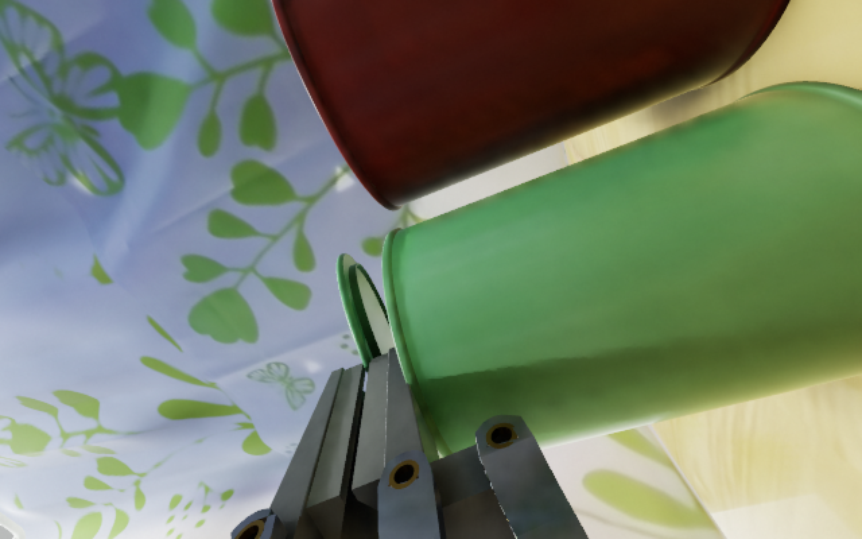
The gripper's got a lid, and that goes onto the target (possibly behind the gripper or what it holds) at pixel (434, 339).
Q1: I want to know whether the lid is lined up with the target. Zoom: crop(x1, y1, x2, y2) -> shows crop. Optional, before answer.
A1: crop(150, 49, 640, 539)
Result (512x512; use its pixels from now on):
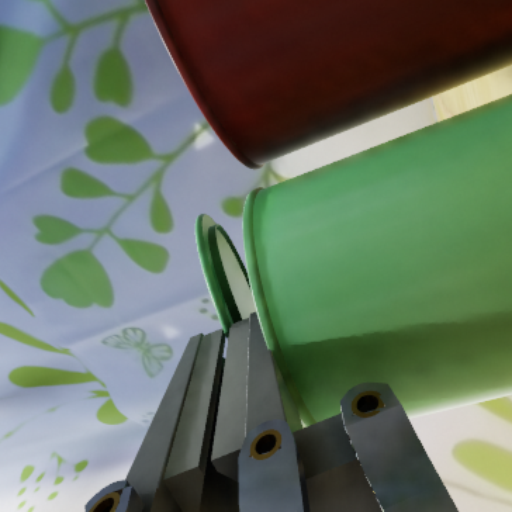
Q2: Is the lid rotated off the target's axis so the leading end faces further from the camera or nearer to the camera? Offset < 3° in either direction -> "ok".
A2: further
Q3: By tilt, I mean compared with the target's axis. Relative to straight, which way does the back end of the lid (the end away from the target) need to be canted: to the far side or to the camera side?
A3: Far side
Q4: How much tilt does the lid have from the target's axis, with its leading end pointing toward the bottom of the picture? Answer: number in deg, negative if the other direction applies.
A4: -5
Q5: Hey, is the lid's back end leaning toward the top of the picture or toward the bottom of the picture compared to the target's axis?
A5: down
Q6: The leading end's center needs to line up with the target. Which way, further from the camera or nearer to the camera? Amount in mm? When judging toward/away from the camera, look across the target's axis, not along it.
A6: Unclear from this view: probably between 13.0 mm nearer and 2.0 mm nearer. I'd look again from closer, or from another side.
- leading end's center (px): (248, 297)
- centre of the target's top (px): (297, 303)
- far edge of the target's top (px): (317, 294)
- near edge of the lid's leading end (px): (233, 297)
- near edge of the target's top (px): (258, 322)
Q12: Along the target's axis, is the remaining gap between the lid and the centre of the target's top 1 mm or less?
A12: no
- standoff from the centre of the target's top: 24.4 mm
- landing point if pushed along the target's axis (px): (296, 281)
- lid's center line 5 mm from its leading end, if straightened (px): (238, 300)
